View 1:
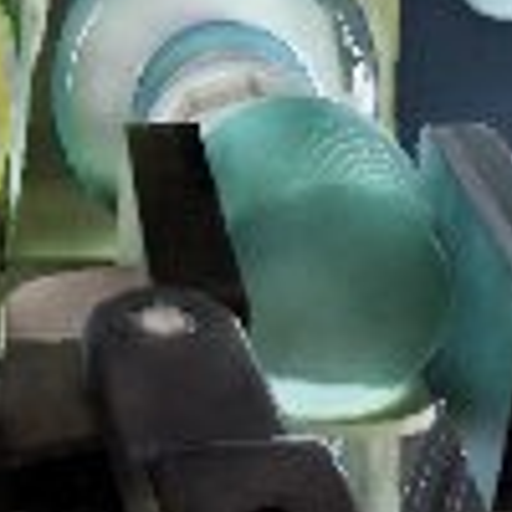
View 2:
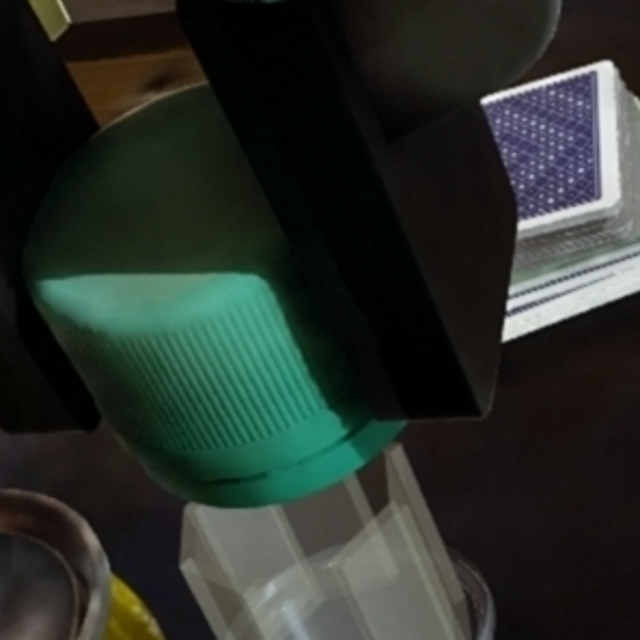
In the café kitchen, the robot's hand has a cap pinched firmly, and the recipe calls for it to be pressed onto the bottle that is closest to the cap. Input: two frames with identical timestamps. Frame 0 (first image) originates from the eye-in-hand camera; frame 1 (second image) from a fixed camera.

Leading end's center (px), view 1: (292, 206)
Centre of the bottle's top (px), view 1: (251, 189)
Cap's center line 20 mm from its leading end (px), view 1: (326, 301)
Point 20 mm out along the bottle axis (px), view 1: (267, 234)
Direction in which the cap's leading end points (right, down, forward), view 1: [-0.02, -0.40, 0.91]
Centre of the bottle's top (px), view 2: (290, 505)
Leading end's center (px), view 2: (277, 381)
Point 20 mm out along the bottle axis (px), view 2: (197, 309)
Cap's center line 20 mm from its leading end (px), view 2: (179, 200)
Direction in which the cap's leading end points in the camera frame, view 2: [0.43, 0.64, 0.64]
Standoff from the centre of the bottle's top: 11.8 mm
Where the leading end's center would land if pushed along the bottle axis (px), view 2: (329, 494)
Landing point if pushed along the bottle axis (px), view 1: (281, 181)
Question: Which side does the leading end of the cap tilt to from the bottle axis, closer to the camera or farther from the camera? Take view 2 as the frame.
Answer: Farther
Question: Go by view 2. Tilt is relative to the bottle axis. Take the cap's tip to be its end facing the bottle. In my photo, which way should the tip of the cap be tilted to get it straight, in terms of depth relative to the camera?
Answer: Toward the camera
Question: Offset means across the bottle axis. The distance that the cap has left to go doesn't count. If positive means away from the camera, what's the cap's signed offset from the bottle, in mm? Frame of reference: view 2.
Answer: -0.9 mm
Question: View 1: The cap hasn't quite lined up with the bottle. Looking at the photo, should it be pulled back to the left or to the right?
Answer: It should be pulled back to the left.
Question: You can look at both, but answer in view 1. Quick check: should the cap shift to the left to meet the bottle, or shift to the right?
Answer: It should shift to the left.
